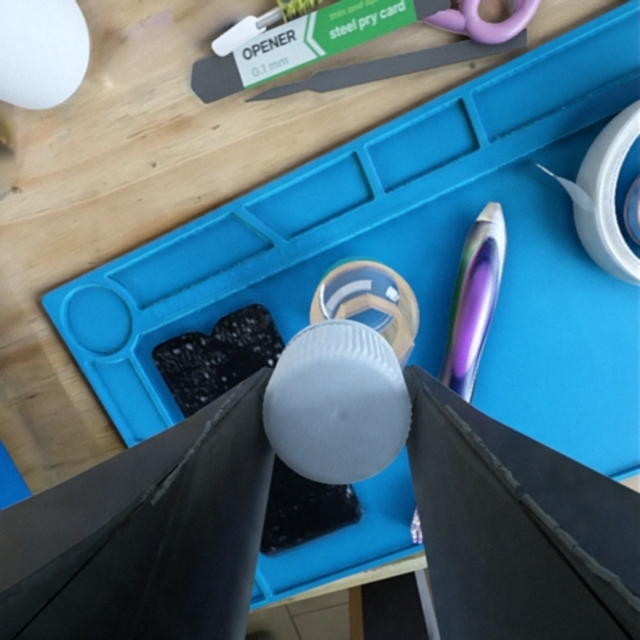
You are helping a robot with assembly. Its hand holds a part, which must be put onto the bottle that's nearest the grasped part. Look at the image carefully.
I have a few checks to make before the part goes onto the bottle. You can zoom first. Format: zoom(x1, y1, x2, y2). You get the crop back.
zoom(210, 220, 470, 480)
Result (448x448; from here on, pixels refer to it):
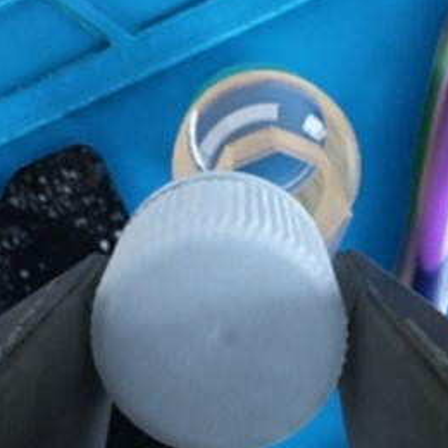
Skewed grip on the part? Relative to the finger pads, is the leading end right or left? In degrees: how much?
0°
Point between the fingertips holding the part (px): x=219, y=242
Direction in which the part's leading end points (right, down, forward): [0.06, -0.24, 0.97]
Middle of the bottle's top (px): x=278, y=215
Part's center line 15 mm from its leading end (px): x=218, y=316
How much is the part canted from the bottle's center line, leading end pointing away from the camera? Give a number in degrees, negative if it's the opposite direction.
-1
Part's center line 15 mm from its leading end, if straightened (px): x=220, y=313
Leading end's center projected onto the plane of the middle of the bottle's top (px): x=221, y=228
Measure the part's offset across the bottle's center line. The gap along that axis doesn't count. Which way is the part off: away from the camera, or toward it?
away
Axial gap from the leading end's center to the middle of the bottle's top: 22.9 mm
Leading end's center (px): x=220, y=272
